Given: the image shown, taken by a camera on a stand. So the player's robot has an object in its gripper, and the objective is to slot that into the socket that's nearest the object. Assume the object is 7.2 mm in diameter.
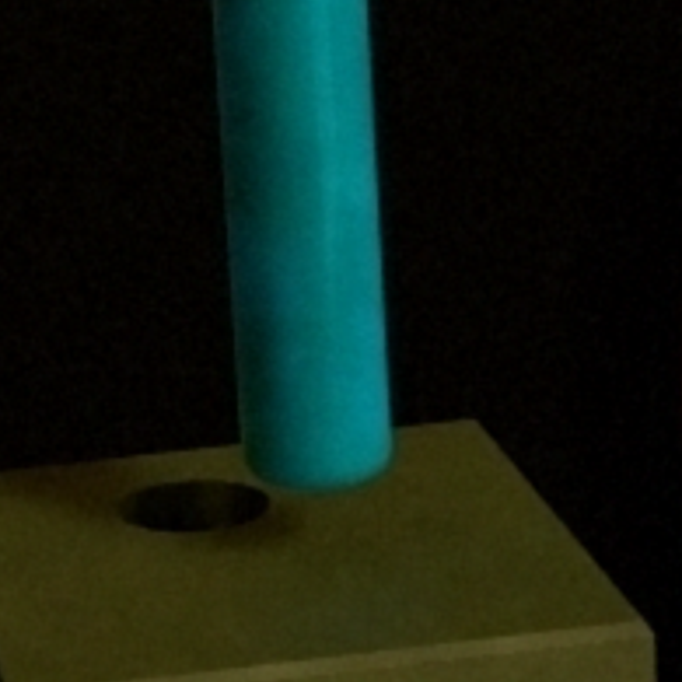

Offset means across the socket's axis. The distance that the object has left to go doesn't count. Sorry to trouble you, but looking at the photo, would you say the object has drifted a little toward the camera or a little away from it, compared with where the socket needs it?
toward
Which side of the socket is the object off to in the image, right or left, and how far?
Right, 6 mm
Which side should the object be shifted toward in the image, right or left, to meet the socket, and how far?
Left, 6 mm
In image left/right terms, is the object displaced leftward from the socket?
No
